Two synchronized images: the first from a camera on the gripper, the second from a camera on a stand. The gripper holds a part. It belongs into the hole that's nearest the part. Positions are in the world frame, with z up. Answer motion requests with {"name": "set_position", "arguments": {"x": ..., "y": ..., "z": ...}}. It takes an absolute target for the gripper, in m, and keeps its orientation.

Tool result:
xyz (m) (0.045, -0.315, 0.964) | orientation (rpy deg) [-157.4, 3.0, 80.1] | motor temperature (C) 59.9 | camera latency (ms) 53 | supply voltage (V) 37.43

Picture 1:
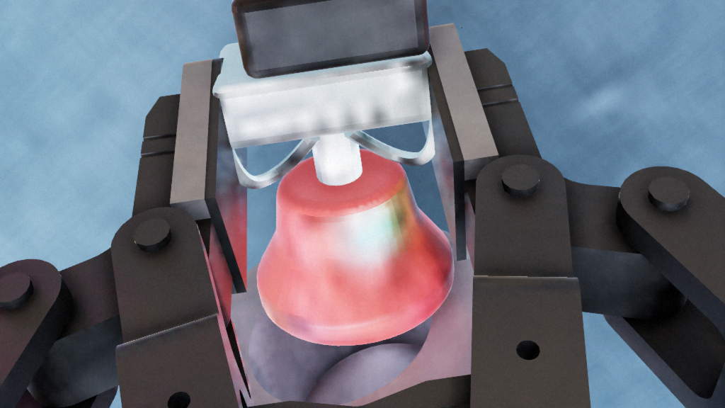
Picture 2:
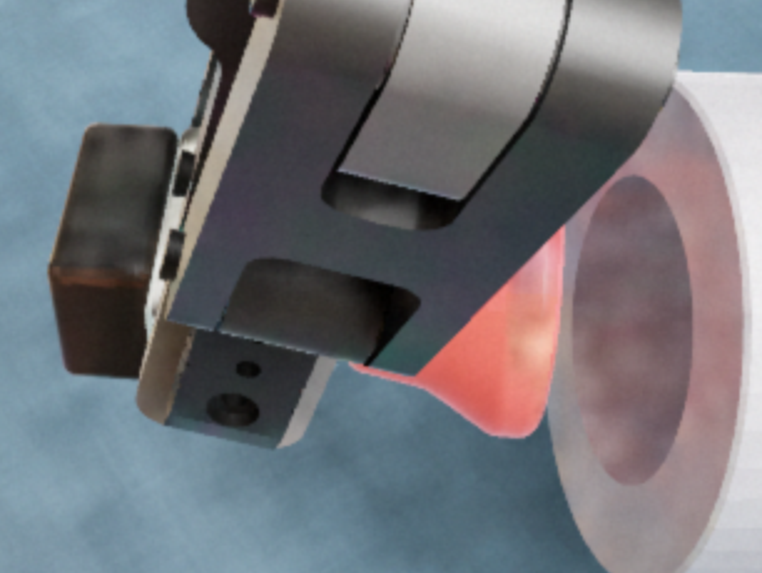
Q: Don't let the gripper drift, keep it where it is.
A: {"name": "set_position", "arguments": {"x": 0.045, "y": -0.315, "z": 0.964}}
